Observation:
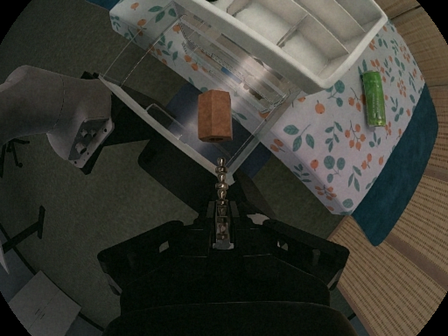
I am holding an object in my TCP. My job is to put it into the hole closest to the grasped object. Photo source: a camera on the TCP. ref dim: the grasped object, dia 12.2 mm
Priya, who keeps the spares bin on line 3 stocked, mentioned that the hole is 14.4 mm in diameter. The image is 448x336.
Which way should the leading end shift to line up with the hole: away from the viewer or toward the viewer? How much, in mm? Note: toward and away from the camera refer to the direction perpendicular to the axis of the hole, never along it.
Can't tell exactly from this view: probably between 1.0 mm away and 22.0 mm away. A closer look or another angle would help.
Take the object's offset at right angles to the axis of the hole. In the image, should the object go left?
Yes
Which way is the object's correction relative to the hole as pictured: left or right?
Left
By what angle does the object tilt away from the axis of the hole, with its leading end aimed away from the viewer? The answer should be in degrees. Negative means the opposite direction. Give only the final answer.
13
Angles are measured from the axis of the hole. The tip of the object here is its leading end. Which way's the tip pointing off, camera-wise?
Away from the camera.
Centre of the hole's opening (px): [215, 139]
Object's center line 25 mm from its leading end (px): [221, 183]
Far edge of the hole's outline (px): [216, 140]
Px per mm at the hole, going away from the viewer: 0.2
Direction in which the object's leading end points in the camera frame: [-0.02, -0.97, 0.26]
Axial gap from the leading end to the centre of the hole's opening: 19.4 mm
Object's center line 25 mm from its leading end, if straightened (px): [222, 183]
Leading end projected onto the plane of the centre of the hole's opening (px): [220, 138]
